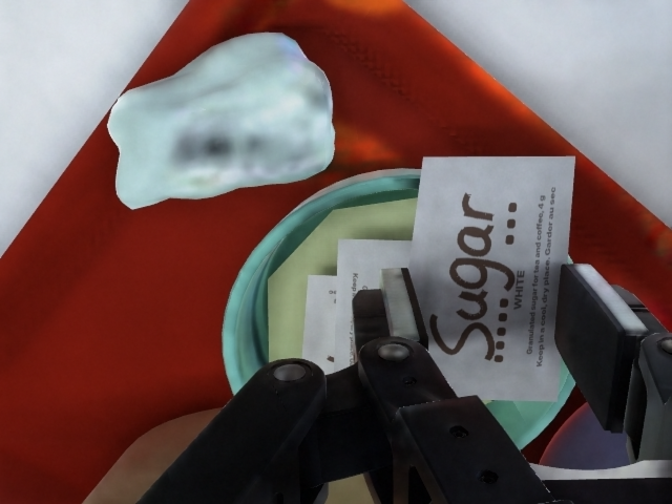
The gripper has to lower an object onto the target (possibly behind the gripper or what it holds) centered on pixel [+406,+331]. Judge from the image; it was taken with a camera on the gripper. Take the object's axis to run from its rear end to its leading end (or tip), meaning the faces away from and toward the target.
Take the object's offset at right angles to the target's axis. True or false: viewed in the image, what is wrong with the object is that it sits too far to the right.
True

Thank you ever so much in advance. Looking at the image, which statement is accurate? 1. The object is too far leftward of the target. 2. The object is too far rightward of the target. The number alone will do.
2

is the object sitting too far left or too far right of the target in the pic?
too far right

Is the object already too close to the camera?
Yes
